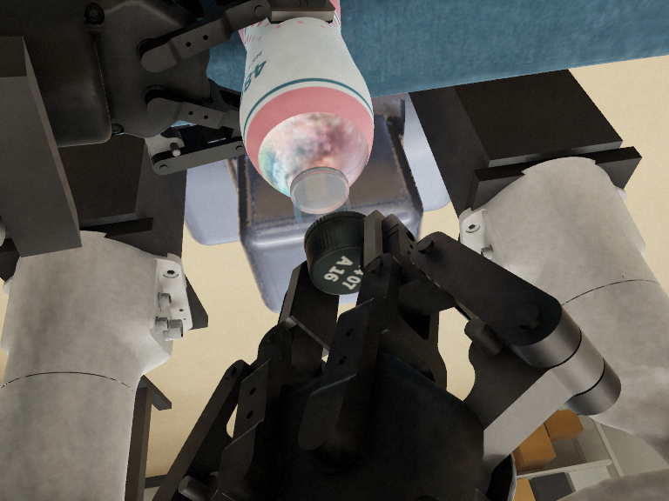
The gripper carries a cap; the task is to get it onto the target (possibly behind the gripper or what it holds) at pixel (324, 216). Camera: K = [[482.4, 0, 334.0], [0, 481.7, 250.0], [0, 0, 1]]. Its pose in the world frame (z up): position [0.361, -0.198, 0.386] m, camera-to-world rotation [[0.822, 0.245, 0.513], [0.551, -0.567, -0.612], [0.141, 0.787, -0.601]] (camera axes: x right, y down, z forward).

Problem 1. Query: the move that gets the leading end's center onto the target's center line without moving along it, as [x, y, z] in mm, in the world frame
[-3.8, -3.7, 0.0]
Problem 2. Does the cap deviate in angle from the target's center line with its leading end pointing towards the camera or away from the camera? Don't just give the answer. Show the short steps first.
If it were straight, the cap would be seen about 52° from end-on
It's seen about 46° from end-on
Its tail end leans 52 - 46 = 6° towards the camera, so its leading end points away from the camera
Final answer: Away
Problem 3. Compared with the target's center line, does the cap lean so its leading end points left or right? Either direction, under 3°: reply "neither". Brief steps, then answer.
Leading end at (340, 238)
10 mm back along its center line: (344, 256)
If it were straight, that would be at (344, 258)
The difference has a component of 0.5 px right
At about 2.5 px/mm, that's 0.5 / 2.5 = 0.2 mm
Its tail end leans asin(0.2 / 10) = 1° that way, so its leading end points left
Final answer: neither
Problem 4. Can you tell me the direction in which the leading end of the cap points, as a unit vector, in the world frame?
[0.06, -0.09, -0.99]
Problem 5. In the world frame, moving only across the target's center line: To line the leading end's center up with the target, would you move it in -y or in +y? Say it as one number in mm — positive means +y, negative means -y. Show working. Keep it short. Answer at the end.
Move right ≈ -5.2 mm, along [0.76, 0.65, 0.00]
Move away from the camera ≈ 0.4 mm, along [0.65, -0.76, 0.00]
y: -5.2 × 0.65 + 0.4 × -0.76 = -3.7 mm
Final answer: -3.7
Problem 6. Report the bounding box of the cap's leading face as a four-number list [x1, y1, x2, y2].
[303, 210, 377, 264]
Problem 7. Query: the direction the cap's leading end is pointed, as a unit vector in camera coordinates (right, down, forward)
[-0.15, -0.72, 0.68]
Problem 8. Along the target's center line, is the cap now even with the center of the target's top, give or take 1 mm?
No
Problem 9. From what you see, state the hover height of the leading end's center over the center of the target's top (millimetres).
13.8
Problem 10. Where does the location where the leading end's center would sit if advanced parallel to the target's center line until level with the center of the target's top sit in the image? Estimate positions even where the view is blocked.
(336, 214)
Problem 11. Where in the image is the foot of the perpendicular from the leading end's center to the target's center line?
(328, 241)
